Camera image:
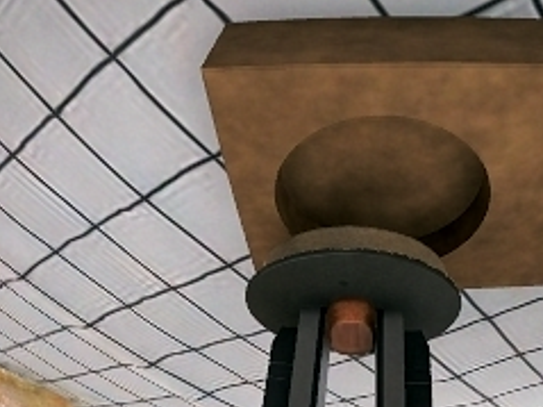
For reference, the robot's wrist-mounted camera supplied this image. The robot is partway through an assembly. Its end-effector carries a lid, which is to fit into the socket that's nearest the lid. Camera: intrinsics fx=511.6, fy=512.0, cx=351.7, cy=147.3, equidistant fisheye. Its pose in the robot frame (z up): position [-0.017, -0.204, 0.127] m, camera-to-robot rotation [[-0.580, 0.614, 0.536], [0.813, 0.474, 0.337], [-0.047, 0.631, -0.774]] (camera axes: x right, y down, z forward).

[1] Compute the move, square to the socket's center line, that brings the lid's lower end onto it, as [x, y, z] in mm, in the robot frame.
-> [-18.2, -4.0, 0.0]

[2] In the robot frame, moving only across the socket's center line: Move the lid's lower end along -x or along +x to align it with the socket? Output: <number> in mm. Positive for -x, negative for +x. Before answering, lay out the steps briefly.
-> Move right ≈ 7.3 mm, along [-0.58, 0.81, 0.00]
Move to the far side ≈ -17.2 mm, along [0.81, 0.58, 0.00]
x: 7.3 × -0.58 + -17.2 × 0.81 = -18.2 mm
So: 18.2

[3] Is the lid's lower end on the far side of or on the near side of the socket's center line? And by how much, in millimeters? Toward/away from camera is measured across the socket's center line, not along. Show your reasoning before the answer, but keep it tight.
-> Leading end at (354, 278), socket at (382, 204)
Gap along the axis ≈ 13.8 mm
Pushed straight in, it lands at (356, 242)
Its miss has a component of 39.1 px to the far side
Scale that way ≈ 2.28 px/mm
Offset = 39.1 / 2.28 = 17.1 mm
So: 17.1 mm to the far side

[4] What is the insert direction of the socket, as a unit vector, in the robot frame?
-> [0.00, 0.00, -1.00]

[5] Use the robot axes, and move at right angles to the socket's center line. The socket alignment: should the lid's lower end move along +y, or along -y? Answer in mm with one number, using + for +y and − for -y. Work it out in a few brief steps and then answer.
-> Move right ≈ 7.3 mm, along [-0.58, 0.81, 0.00]
Move to the far side ≈ -17.2 mm, along [0.81, 0.58, 0.00]
y: 7.3 × 0.81 + -17.2 × 0.58 = -4.1 mm
So: -4.1

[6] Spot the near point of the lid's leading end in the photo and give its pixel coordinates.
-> (354, 223)

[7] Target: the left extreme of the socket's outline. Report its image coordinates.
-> (274, 200)

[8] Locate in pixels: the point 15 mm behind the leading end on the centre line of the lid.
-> (352, 325)

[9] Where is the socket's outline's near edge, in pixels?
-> (387, 115)

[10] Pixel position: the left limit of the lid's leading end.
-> (263, 274)

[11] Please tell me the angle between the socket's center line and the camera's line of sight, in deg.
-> 45

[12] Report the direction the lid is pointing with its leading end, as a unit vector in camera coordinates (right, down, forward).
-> [0.04, -0.70, 0.71]

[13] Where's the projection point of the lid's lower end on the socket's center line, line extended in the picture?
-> (382, 241)

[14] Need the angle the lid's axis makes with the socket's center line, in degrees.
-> 5
